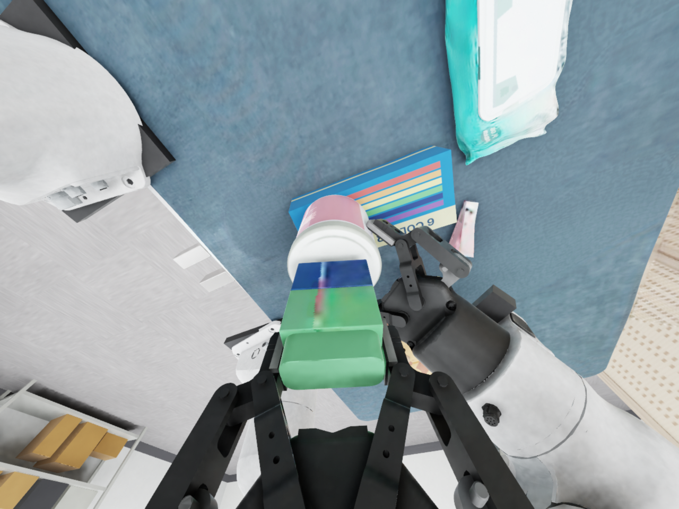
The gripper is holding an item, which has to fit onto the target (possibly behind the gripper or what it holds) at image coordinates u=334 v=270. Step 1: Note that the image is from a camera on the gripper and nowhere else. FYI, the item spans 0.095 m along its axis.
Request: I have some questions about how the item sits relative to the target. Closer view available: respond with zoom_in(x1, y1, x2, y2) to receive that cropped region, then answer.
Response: zoom_in(160, 120, 450, 410)
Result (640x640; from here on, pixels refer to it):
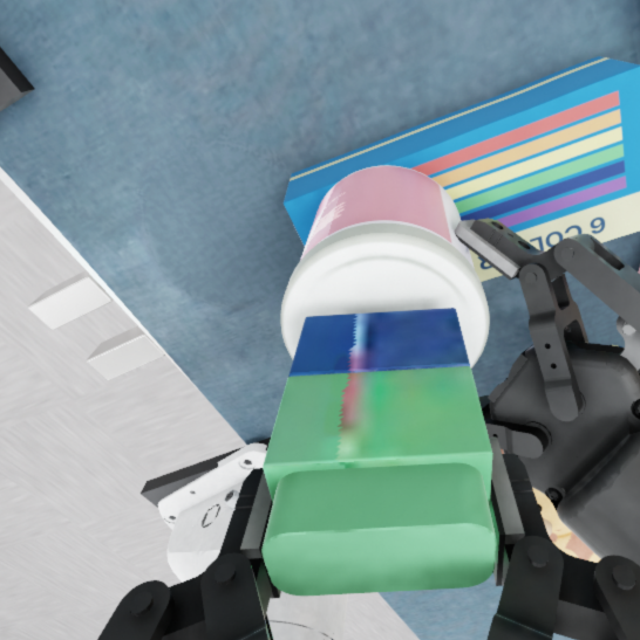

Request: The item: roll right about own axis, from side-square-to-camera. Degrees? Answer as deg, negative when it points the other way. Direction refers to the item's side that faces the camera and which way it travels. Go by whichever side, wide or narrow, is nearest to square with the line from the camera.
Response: -4

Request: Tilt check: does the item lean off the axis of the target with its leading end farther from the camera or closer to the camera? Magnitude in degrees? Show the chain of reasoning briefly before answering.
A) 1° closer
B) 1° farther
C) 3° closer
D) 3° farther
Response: If it were straight, the item would be seen about 41° from end-on
It's seen about 38° from end-on
Its tail end leans 41 - 38 = 3° closer to the camera, so its leading end points farther from the camera
So: D

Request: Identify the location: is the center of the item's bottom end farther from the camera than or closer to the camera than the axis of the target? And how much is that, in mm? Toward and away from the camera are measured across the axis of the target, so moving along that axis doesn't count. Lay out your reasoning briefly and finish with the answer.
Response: Leading end at [385, 371], target at [385, 333]
Gap along the axis ≈ 15.5 mm
Pushed straight on, it lands at [386, 348]
Its miss has a component of 15.7 px farther from the camera
Scale that way ≈ 1.74 px/mm
Offset = 15.7 / 1.74 = 9.0 mm
So: 9.0 mm farther
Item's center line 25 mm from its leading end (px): [385, 411]
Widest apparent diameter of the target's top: 207 px
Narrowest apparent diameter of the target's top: 168 px
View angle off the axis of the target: 37°
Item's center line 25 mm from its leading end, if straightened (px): [384, 414]
